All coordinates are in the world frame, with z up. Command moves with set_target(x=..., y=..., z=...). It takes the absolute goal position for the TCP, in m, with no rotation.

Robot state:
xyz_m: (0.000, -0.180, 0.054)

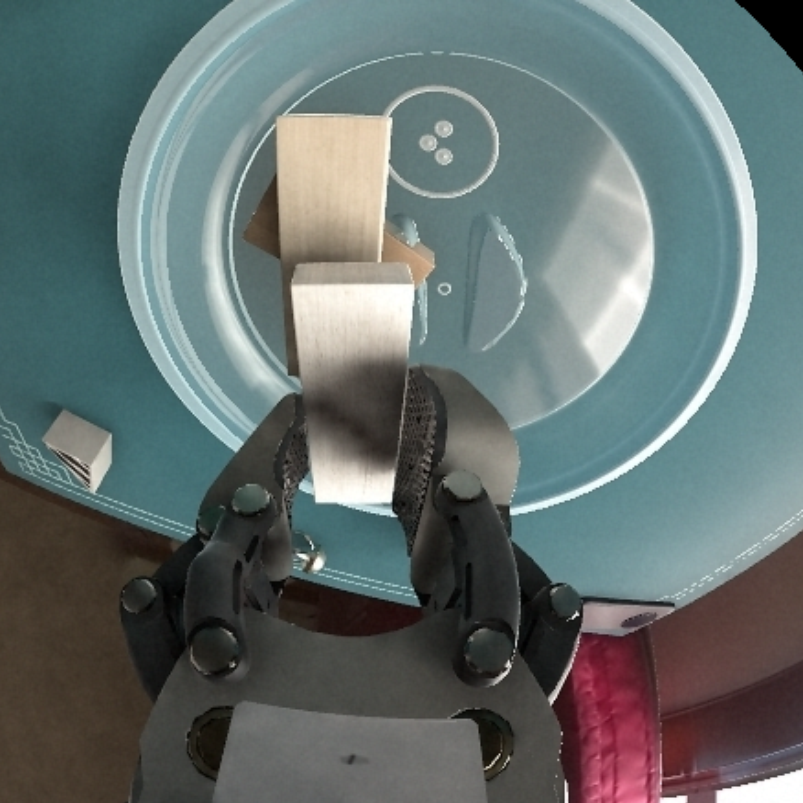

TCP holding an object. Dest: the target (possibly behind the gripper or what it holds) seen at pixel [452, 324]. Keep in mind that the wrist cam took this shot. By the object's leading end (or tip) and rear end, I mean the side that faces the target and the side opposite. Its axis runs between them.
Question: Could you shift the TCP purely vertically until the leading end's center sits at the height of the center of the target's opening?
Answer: set_target(x=0.000, y=-0.180, z=0.044)
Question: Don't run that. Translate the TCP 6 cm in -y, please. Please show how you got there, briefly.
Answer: Now at (0.000, -0.180, 0.054)
Move by (0.000, -0.060, 0.000)
x: 0.000 + 0.000 = 0.000
y: -0.180 - 0.060 = -0.240
z: 0.054 + 0.000 = 0.054
Answer: set_target(x=0.000, y=-0.240, z=0.054)
